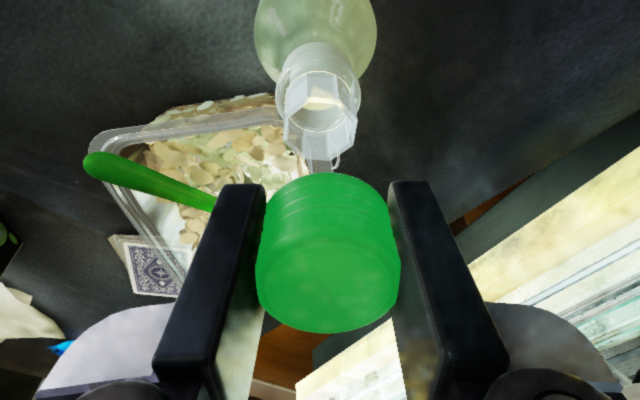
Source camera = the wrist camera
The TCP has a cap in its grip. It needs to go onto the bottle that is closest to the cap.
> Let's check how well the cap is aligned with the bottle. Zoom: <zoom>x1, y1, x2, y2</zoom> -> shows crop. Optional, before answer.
<zoom>190, 60, 490, 360</zoom>
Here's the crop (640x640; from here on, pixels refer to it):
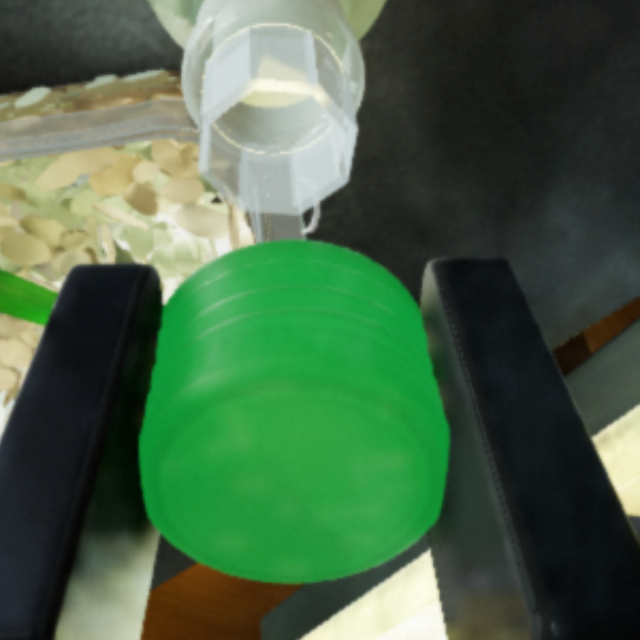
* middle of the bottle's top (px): (276, 151)
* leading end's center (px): (289, 346)
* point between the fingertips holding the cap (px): (294, 358)
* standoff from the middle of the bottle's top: 31.2 mm
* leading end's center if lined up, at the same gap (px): (284, 334)
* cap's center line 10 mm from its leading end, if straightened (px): (293, 431)
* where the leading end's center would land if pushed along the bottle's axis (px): (280, 163)
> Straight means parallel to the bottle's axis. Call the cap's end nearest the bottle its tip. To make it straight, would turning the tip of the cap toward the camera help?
Yes
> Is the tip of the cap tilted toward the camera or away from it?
away
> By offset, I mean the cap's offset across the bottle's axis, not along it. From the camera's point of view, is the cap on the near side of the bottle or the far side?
The far side.
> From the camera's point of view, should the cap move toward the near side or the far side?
Toward the near side.
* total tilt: 9°
